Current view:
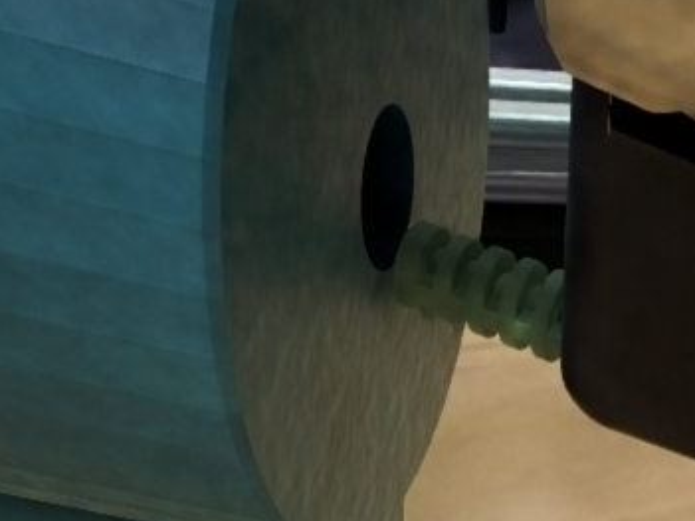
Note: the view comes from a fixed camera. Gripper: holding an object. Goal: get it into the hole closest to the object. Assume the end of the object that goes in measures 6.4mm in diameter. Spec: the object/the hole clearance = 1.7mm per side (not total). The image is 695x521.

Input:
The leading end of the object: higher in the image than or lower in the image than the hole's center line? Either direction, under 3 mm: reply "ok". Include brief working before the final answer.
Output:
Leading end at (413, 263), hole at (388, 189)
Gap along the axis ≈ 1.2 mm
Pushed straight in, it lands at (394, 258)
Its miss has a component of 66.4 px toward the bottom of the picture
Scale that way ≈ 16.42 px/mm
Offset = 66.4 / 16.42 = 4.0 mm
=> lower

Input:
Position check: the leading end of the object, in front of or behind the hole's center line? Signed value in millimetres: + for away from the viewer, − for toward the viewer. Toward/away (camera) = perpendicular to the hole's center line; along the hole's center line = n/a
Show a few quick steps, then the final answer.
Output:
Leading end at (413, 263), hole at (388, 189)
Gap along the axis ≈ 1.2 mm
Pushed straight in, it lands at (394, 258)
Its miss has a component of 12.2 px away from the viewer
Scale that way ≈ 5.17 px/mm
Offset = 12.2 / 5.17 = 2.4 mm
=> 2.4

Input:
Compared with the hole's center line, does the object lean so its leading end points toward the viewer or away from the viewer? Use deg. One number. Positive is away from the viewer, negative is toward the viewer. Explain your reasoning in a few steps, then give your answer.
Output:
If it were straight, the object would be seen about 74° from end-on
It's seen about 68° from end-on
Its rear end leans 74 - 68 = 6° toward the viewer, so its leading end points away from the viewer
=> 6

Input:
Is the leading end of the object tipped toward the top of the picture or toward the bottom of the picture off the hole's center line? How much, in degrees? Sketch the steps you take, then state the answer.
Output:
Leading end at (413, 263)
10 mm back along its center line: (559, 317)
If it were straight, that would be at (566, 301)
The difference has a component of 17.8 px toward the bottom of the picture
At about 15.53 px/mm, that's 17.8 / 15.53 = 1.1 mm
Its rear end leans asin(1.1 / 10) = 6° that way, so its leading end points toward the top of the picture
=> up, 6 deg
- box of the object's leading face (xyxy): [392, 219, 432, 306]
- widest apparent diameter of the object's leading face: 89 px
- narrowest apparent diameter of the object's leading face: 37 px
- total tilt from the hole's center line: 9 deg
